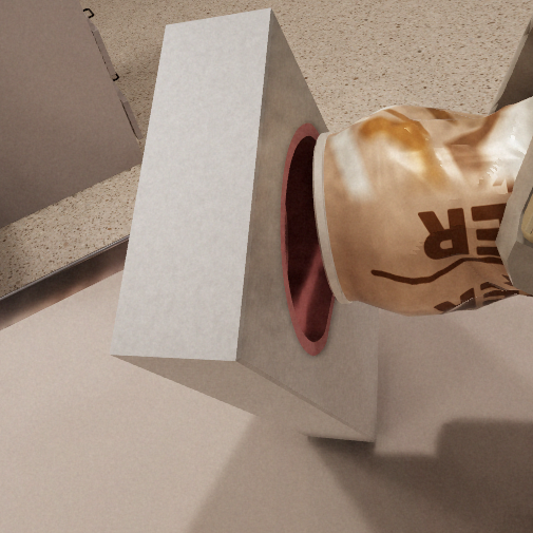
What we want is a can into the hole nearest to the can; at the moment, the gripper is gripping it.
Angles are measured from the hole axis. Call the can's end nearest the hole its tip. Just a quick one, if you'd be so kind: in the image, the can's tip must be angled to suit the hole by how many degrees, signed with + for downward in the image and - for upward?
-4°
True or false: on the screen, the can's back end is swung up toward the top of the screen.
True
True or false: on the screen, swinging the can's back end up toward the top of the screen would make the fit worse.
True
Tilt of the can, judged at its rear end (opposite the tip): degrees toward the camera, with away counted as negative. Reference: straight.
-2°
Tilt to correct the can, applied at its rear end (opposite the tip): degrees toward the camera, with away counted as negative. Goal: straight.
2°
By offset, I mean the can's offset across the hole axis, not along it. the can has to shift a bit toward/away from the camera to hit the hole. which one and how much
toward, 5.0 mm
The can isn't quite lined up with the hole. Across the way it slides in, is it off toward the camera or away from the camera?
away
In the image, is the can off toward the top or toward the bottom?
Top
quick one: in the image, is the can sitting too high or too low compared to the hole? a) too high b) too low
a
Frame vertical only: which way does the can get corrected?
Toward the bottom
